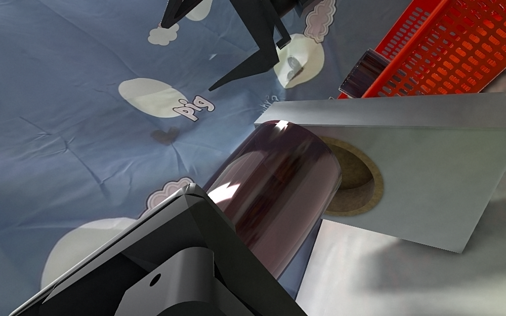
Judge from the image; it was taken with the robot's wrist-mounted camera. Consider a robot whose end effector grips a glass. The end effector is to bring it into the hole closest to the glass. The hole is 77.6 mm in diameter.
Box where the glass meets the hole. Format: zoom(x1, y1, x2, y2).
zoom(190, 10, 440, 260)
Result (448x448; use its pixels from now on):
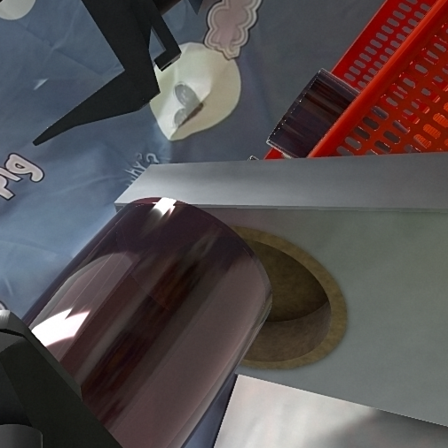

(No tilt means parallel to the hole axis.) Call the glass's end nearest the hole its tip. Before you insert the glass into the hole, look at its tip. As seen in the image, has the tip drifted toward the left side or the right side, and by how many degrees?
The right side, 7 degrees

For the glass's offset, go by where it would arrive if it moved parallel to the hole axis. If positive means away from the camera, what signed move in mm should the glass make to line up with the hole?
+18 mm

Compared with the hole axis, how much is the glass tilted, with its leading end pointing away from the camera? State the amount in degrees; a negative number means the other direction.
-9

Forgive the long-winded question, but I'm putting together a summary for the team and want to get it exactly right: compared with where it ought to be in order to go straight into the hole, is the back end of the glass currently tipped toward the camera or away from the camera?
Away
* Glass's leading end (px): (183, 271)
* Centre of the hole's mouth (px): (237, 305)
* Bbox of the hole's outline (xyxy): [160, 236, 331, 361]
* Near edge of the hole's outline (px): (272, 246)
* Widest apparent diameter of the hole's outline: 177 px
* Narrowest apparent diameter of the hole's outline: 116 px
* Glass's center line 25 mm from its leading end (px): (152, 311)
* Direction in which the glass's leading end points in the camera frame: [0.59, -0.64, 0.49]
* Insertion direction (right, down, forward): [0.48, -0.60, 0.64]
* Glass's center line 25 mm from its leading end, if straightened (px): (160, 310)
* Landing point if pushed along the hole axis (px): (193, 253)
